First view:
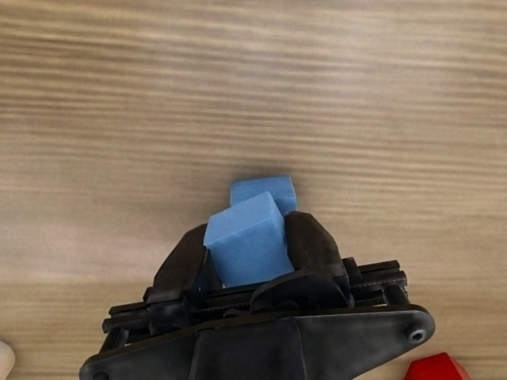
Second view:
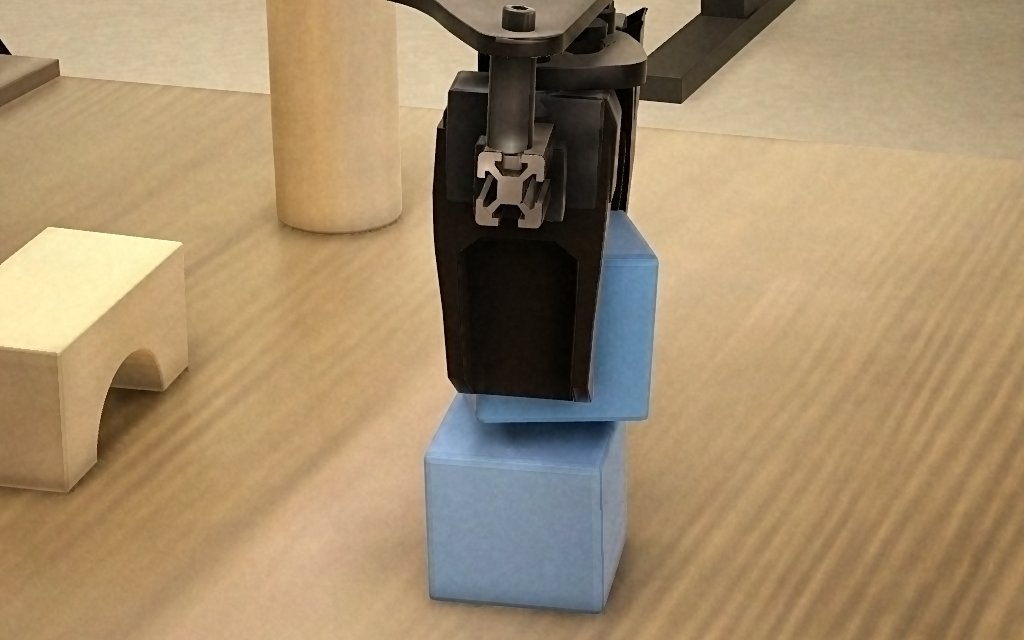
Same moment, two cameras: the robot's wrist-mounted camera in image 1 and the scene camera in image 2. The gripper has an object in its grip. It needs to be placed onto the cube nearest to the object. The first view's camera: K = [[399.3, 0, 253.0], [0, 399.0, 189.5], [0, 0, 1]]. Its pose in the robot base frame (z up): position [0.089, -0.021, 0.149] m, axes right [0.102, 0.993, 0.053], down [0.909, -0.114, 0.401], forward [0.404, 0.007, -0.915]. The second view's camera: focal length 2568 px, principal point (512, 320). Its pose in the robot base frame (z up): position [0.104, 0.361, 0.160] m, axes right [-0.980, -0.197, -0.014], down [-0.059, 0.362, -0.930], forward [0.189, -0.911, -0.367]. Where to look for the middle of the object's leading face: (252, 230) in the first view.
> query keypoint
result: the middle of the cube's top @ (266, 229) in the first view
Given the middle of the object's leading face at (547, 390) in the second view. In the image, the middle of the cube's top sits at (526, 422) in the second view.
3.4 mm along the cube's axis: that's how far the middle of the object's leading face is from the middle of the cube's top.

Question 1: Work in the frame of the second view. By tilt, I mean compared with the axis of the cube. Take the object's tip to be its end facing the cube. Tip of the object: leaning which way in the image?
Left

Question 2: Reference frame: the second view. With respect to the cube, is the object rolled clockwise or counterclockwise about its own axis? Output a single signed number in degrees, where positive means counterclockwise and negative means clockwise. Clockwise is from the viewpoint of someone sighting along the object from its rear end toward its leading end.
21

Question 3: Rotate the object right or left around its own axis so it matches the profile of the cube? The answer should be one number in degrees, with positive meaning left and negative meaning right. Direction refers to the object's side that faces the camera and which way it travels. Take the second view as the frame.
21

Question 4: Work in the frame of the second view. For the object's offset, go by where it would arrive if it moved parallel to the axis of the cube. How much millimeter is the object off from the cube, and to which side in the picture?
3.4 mm to the right

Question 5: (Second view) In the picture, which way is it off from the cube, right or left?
right

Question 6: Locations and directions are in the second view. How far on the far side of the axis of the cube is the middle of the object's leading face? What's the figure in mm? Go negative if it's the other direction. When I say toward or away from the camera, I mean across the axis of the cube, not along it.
5.5

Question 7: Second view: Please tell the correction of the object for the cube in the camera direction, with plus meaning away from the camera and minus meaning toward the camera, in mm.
-5.5 mm

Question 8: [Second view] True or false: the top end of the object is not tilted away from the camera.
False

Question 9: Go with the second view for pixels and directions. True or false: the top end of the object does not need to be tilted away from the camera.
True
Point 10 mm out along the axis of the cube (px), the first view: (267, 240)
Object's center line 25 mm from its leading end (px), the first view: (251, 259)
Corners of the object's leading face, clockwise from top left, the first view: (208, 217), (268, 189), (296, 242), (237, 267)
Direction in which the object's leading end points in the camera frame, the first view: [0.01, -0.36, 0.93]
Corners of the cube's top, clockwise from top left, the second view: (459, 382), (628, 393), (599, 466), (419, 453)
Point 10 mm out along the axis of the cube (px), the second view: (526, 366)
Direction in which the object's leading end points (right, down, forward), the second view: [-0.05, 0.95, 0.32]
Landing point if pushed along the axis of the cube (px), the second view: (547, 408)
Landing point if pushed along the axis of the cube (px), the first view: (252, 226)

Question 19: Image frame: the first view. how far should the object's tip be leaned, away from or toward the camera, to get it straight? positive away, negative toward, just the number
-3°
